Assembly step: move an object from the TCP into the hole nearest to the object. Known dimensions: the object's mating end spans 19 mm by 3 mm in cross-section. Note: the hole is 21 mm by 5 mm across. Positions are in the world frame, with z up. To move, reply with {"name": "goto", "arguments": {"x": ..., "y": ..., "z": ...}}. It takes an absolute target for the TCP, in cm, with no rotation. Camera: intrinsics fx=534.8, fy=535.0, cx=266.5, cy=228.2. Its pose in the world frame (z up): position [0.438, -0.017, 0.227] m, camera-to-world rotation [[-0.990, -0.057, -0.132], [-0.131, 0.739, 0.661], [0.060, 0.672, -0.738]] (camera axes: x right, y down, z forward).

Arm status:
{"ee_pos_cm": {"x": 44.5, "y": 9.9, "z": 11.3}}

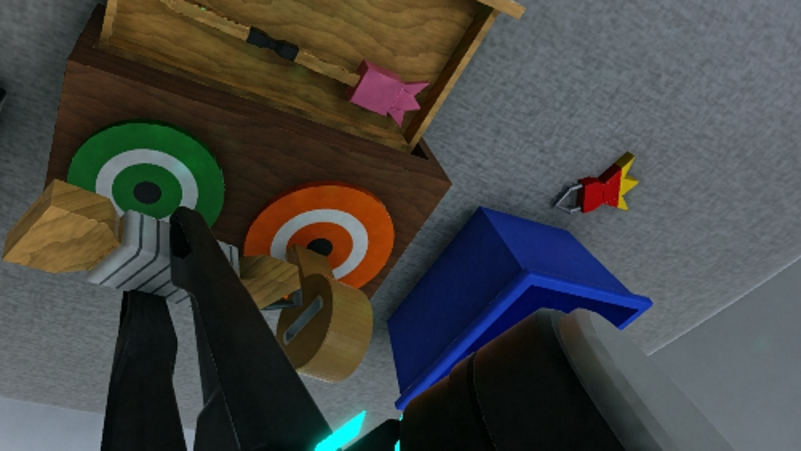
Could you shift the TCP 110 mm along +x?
{"name": "goto", "arguments": {"x": 55.5, "y": 9.9, "z": 11.3}}
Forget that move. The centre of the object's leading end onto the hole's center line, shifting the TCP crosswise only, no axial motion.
{"name": "goto", "arguments": {"x": 44.6, "y": 10.2, "z": 11.7}}
